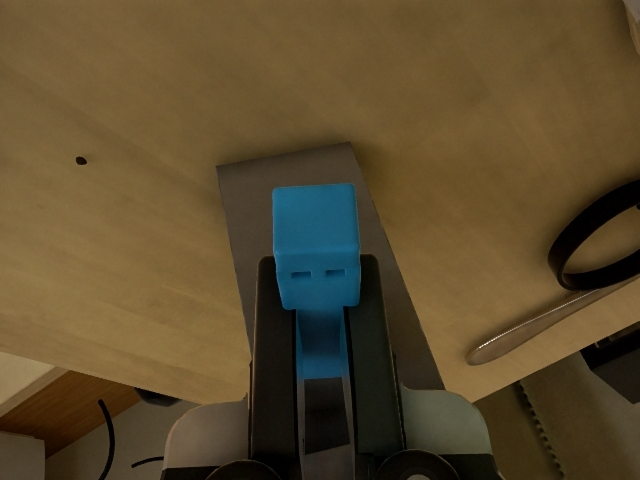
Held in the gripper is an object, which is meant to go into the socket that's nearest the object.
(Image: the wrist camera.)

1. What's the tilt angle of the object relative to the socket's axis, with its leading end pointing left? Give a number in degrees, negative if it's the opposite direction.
-0.5
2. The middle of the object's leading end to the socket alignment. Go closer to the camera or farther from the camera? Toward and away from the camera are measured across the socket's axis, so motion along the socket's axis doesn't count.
Closer
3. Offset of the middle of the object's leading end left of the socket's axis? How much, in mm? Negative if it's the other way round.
0.4
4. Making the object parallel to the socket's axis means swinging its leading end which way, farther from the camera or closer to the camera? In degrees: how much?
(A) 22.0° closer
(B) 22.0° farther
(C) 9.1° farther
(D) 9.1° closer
D
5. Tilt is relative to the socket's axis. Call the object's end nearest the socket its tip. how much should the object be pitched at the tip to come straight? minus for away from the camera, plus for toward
+9.1°
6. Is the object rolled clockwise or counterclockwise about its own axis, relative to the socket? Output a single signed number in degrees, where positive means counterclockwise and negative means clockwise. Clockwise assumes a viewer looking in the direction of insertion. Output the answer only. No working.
-10.5
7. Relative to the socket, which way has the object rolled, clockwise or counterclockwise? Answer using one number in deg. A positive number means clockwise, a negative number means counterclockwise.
10.5
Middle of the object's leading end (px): (325, 354)
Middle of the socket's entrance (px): (328, 411)
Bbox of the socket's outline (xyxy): [282, 369, 376, 456]
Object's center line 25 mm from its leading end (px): (322, 313)
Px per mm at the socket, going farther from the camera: 4.4
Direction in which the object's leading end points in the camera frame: [0.02, 0.47, 0.88]
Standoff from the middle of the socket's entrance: 3.3 mm
